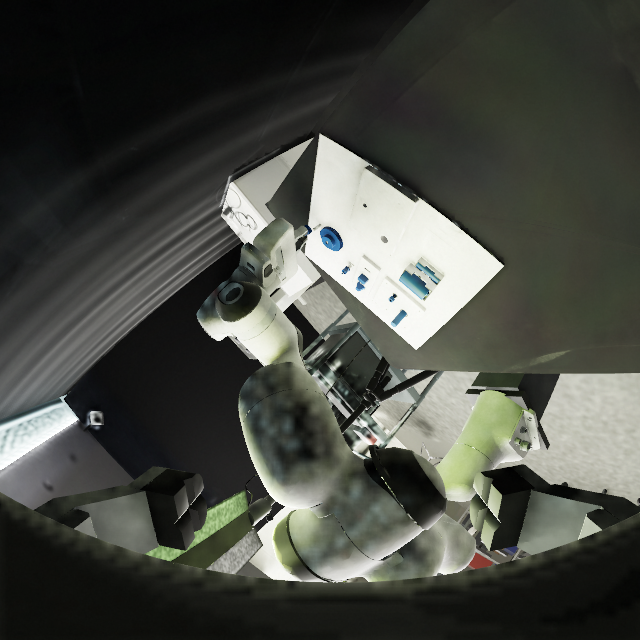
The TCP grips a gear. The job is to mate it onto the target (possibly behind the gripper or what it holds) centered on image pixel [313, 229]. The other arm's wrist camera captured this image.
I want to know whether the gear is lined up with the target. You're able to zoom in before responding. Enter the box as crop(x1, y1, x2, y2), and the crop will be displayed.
crop(260, 160, 360, 260)
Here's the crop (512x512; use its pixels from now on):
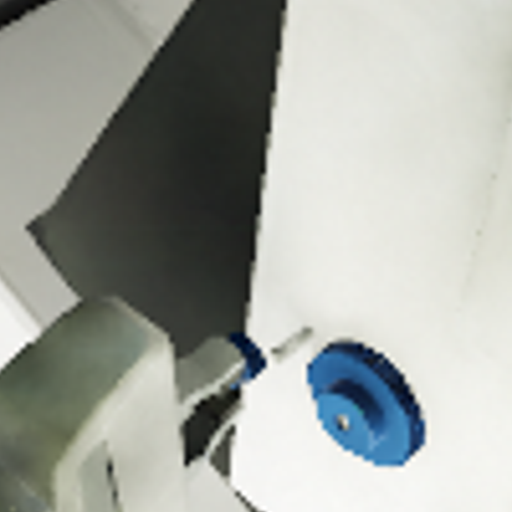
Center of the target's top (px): [275, 357]
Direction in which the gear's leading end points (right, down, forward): [0.68, -0.70, 0.23]

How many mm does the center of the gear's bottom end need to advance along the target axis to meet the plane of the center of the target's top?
Can't tell exactly from this far: probably 0 to 42 mm. A closer look would settle it.
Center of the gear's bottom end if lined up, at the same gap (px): [261, 368]
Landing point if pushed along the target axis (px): [264, 339]
